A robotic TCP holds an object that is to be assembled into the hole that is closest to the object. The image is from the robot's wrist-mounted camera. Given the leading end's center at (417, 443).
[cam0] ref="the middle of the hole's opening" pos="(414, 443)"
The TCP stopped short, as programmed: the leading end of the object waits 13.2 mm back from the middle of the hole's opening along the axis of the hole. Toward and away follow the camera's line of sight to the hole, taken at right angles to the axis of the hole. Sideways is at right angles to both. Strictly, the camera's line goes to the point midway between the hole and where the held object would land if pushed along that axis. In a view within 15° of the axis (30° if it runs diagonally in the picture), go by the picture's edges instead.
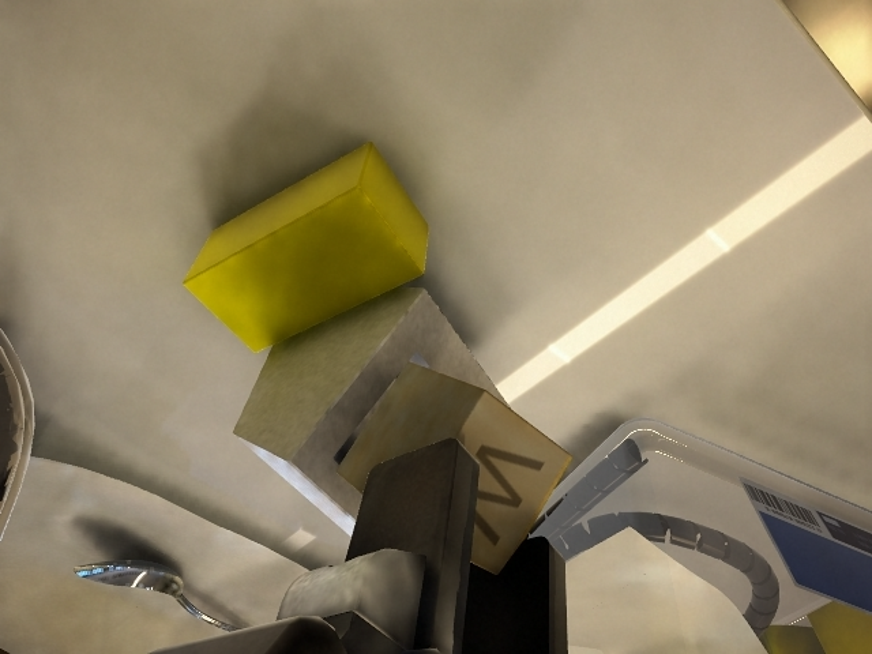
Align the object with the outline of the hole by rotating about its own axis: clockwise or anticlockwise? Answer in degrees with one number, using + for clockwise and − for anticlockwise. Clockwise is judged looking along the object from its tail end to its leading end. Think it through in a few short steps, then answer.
Across its leading end, its midline runs from (383, 498) to (450, 391)
Matched to the hole, that would run from (375, 492) to (458, 398)
So it's rolled about 12° anticlockwise
So: 12
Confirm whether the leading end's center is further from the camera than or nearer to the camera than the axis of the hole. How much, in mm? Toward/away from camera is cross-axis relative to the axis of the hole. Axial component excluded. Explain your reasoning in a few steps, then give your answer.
Leading end at (417, 443), hole at (414, 443)
Gap along the axis ≈ 13.2 mm
Pushed straight in, it lands at (384, 432)
Its miss has a component of 31.9 px nearer to the camera
Scale that way ≈ 2.95 px/mm
Offset = 31.9 / 2.95 = 10.8 mm
So: 10.8 mm nearer
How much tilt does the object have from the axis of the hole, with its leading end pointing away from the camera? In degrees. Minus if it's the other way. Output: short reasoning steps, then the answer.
If it were straight, the object would be seen about 43° from end-on
It's seen about 37° from end-on
Its tail end leans 43 - 37 = 6° nearer to the camera, so its leading end points further from the camera
So: 6
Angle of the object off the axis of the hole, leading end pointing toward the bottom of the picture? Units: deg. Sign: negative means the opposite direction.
-8
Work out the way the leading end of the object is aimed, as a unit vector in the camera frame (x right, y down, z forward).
[-0.53, -0.17, 0.83]
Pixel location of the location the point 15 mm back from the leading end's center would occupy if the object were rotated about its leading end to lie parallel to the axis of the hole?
(461, 459)
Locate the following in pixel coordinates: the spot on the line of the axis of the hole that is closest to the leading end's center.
(448, 455)
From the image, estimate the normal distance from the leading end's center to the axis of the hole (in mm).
10.8
